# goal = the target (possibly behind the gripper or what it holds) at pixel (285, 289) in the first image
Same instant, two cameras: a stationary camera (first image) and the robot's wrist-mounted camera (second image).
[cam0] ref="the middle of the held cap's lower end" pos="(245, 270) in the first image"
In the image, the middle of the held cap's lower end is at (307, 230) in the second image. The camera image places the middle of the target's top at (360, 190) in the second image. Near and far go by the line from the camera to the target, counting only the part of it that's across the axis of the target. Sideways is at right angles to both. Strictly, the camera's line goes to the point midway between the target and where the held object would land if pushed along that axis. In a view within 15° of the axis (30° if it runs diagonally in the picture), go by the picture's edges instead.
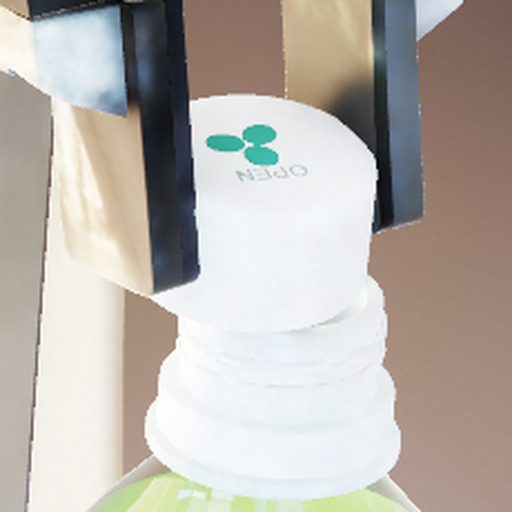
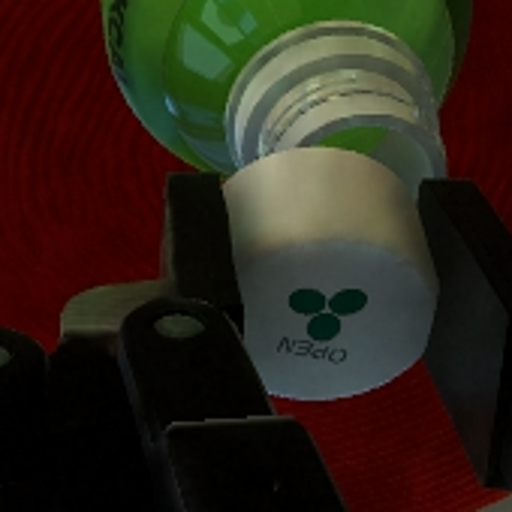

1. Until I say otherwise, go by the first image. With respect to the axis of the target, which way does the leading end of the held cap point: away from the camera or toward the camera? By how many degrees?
away, 7°

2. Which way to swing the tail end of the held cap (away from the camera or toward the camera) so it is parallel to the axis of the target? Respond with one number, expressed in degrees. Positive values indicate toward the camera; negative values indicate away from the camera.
-7

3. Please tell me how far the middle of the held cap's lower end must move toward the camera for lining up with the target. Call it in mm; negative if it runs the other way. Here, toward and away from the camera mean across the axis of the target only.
-7

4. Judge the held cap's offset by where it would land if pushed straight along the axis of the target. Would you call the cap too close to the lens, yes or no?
Yes

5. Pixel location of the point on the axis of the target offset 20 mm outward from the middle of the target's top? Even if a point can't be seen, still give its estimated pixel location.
(298, 145)

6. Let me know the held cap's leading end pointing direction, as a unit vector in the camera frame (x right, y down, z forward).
[-0.12, 0.84, 0.52]

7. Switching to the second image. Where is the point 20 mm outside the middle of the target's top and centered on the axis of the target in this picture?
(397, 277)

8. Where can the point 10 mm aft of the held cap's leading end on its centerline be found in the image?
(317, 281)

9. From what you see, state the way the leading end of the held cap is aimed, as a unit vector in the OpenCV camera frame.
[-0.03, -0.53, 0.85]

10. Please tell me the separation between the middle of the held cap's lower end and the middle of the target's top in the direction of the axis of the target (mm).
5 mm

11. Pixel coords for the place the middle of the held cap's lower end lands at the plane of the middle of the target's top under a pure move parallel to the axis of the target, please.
(300, 207)

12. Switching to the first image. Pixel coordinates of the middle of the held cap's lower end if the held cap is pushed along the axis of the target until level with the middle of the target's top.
(242, 309)

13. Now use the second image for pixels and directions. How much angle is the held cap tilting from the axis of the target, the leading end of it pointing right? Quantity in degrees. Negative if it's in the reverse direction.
6

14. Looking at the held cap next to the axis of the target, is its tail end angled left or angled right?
left

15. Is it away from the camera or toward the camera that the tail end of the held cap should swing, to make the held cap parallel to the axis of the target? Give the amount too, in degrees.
toward, 5°

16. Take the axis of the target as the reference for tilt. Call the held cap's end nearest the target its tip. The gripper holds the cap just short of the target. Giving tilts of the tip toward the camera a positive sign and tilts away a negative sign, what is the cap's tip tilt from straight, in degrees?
+5°
